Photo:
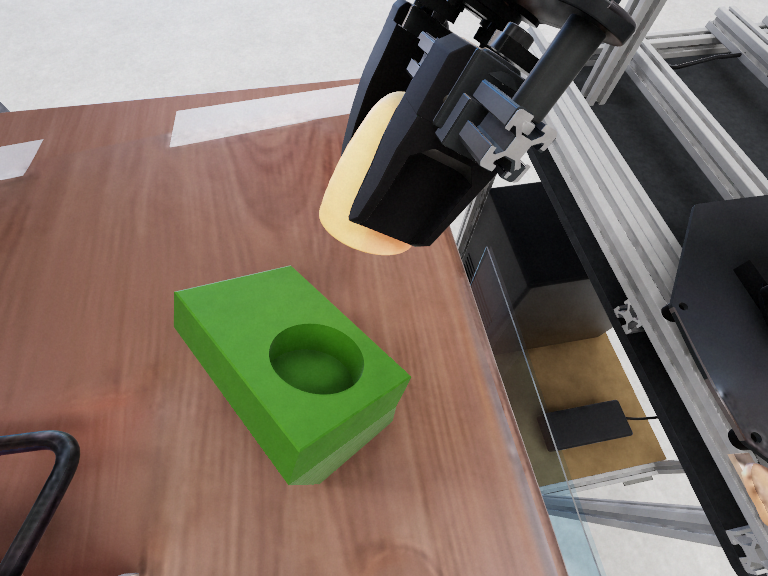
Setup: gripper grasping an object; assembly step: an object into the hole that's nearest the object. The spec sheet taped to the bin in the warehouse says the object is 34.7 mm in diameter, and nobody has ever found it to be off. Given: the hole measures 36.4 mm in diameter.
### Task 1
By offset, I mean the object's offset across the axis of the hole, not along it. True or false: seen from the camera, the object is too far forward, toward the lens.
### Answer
False

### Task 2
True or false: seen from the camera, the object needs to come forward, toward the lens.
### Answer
True

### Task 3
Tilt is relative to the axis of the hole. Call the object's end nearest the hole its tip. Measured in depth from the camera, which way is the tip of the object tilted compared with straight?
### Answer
Away from the camera

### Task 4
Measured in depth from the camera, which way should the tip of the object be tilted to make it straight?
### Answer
Toward the camera

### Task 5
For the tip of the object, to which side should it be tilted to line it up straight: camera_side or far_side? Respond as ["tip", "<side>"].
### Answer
["tip", "camera_side"]

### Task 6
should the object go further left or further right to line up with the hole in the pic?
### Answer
further left
